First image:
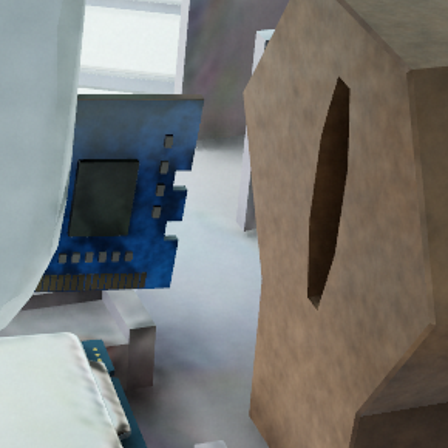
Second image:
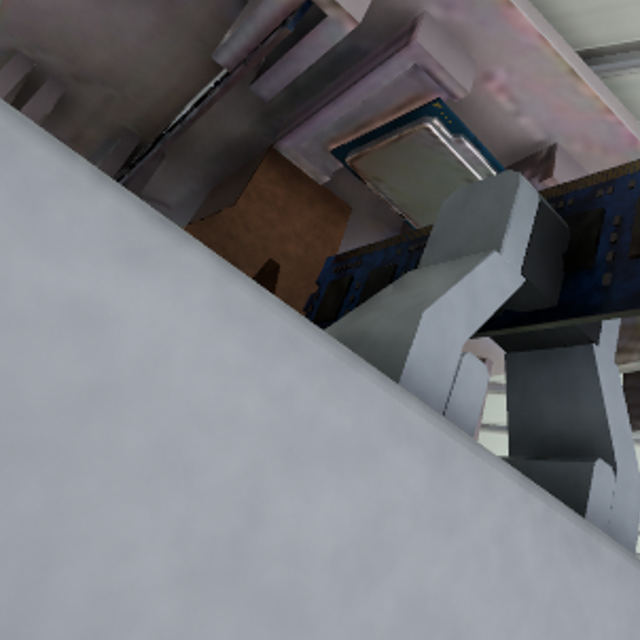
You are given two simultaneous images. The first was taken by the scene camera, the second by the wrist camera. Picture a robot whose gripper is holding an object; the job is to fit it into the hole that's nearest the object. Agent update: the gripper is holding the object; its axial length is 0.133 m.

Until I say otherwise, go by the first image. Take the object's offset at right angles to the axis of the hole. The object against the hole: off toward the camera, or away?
away

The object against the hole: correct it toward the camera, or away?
toward the camera

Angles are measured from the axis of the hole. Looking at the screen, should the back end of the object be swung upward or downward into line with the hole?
downward

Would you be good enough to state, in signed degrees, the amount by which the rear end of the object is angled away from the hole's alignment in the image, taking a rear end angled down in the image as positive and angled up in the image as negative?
-6°
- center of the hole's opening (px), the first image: [327, 197]
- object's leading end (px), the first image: [185, 193]
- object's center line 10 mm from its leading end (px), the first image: [115, 195]
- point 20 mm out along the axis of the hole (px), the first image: [193, 213]
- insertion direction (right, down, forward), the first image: [0.93, -0.13, 0.34]
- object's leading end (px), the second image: [306, 308]
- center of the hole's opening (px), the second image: [249, 315]
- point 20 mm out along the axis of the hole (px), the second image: [292, 296]
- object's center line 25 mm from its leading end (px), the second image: [373, 293]
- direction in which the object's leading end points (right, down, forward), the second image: [-0.66, 0.21, 0.72]
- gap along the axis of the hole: 19.5 mm
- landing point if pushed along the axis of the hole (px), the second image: [264, 326]
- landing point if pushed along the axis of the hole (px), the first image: [314, 178]

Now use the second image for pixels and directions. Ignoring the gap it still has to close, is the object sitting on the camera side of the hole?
No

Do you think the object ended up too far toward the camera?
No
